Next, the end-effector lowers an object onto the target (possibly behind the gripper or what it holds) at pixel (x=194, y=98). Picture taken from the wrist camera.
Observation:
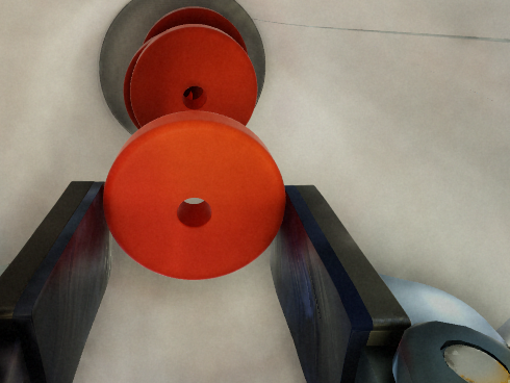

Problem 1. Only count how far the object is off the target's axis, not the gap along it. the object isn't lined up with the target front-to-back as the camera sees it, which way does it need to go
forward, toward the camera
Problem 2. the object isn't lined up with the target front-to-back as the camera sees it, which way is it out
back, away from the camera
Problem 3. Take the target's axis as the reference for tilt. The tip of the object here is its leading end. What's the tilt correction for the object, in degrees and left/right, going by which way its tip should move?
2° left
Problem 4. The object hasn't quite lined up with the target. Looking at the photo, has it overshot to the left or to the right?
It has overshot to the left.
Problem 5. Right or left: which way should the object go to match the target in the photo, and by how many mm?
Right, 4 mm
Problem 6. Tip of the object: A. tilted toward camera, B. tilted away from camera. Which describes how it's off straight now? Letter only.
B
